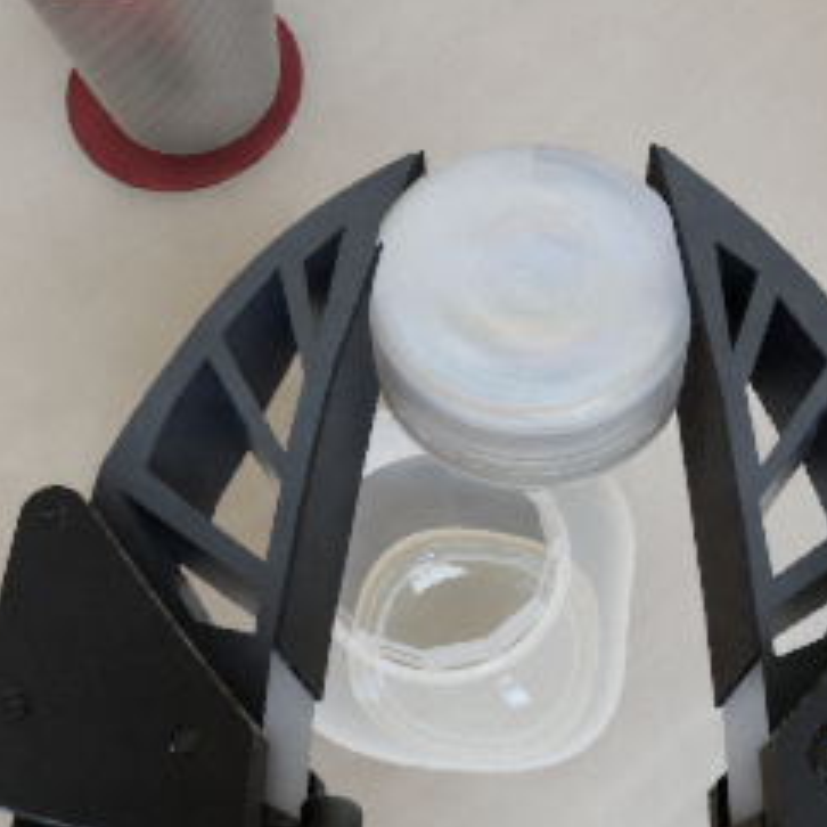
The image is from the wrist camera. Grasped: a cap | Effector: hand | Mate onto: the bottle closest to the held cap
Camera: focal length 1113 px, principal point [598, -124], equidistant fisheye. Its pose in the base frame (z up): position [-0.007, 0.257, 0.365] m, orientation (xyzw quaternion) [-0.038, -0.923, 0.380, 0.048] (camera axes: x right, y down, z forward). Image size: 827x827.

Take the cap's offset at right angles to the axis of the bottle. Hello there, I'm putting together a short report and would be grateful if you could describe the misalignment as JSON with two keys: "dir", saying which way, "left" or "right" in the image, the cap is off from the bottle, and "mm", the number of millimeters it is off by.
{"dir": "right", "mm": 16.6}

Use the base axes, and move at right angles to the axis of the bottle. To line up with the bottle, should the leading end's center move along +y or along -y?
+y

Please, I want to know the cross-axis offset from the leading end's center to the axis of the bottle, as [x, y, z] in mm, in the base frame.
[15.3, 22.3, 0.0]

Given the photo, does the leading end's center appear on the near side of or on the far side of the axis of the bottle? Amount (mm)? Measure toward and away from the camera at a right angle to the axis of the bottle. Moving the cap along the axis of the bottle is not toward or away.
Far side, 21.3 mm

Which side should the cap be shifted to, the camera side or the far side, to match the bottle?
The camera side, 21.3 mm.

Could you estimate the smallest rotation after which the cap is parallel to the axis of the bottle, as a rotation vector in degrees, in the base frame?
[-5, 0, 0]

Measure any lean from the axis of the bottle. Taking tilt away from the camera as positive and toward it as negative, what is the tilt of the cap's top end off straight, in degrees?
+5°
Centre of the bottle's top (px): [426, 532]
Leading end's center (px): [531, 346]
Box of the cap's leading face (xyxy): [373, 217, 688, 492]
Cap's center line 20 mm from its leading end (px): [531, 272]
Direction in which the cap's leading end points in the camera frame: [-0.05, 0.77, 0.64]

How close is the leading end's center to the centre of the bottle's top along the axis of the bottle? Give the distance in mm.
Hard to tell from nearly end-on: about 6 to 22 mm. A side view would settle it.
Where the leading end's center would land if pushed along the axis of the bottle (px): [530, 373]
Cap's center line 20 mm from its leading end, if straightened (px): [532, 286]
